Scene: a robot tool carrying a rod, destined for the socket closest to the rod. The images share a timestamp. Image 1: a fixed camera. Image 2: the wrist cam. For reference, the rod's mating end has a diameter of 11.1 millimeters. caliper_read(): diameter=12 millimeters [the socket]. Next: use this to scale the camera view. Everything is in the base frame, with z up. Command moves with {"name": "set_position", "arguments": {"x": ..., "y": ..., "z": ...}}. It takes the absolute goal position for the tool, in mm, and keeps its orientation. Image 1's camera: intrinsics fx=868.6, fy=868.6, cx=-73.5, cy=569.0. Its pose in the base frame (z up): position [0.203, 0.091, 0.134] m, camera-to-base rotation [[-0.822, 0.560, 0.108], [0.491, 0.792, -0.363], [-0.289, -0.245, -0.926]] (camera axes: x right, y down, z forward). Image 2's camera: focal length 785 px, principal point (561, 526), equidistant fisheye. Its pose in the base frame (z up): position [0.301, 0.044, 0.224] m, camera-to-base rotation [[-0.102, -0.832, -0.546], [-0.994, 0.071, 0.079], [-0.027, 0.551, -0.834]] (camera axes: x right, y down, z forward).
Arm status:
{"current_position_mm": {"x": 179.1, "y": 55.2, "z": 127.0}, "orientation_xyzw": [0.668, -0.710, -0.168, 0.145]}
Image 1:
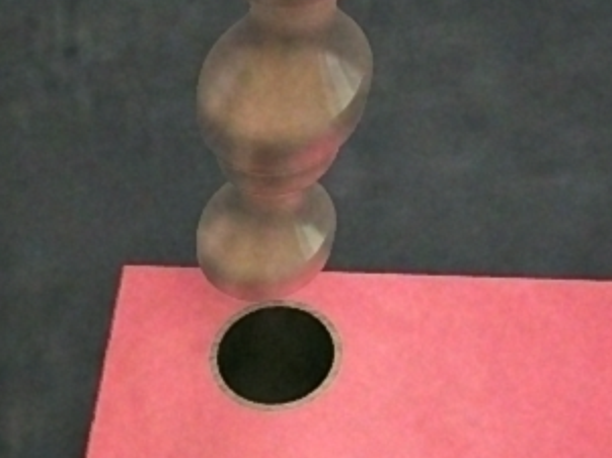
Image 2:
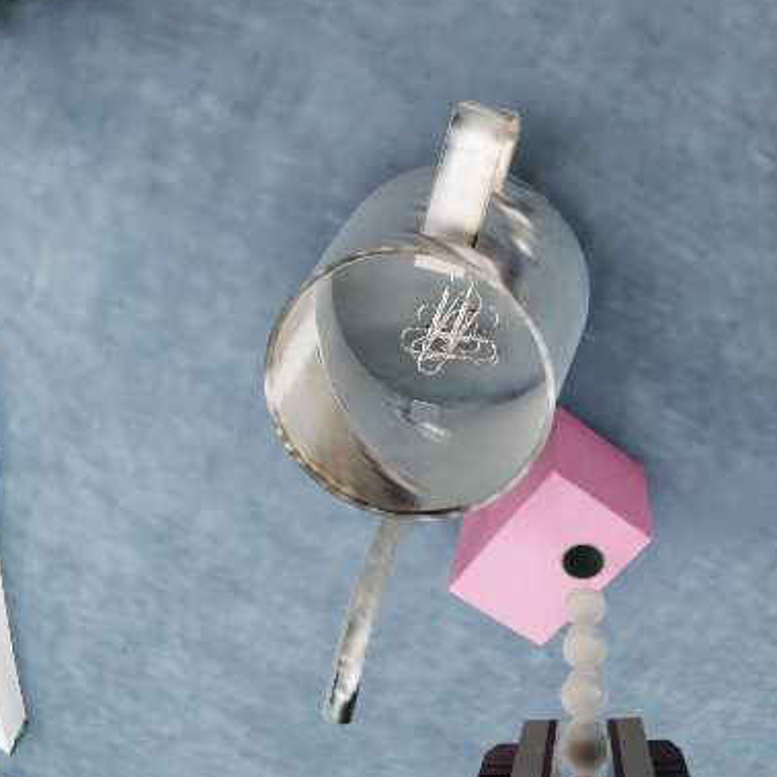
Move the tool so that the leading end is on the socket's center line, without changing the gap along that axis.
{"name": "set_position", "arguments": {"x": 176.4, "y": 55.9, "z": 127.0}}
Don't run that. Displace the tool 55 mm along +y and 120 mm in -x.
{"name": "set_position", "arguments": {"x": 59.1, "y": 110.2, "z": 127.0}}
